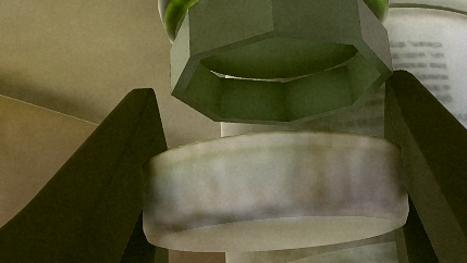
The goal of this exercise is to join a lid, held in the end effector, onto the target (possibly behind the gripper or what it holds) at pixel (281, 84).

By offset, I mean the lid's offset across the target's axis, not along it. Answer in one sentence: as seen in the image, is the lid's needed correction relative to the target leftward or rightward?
Its needed correction is rightward.
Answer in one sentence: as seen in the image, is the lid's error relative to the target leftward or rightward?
Its error is leftward.
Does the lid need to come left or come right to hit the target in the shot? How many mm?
Right, 1.9 mm
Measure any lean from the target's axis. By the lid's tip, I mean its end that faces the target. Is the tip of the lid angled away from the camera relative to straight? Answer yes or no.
no
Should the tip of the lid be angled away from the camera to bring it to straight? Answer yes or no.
yes
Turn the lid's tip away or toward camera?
away
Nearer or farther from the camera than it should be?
farther
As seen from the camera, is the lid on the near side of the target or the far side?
far
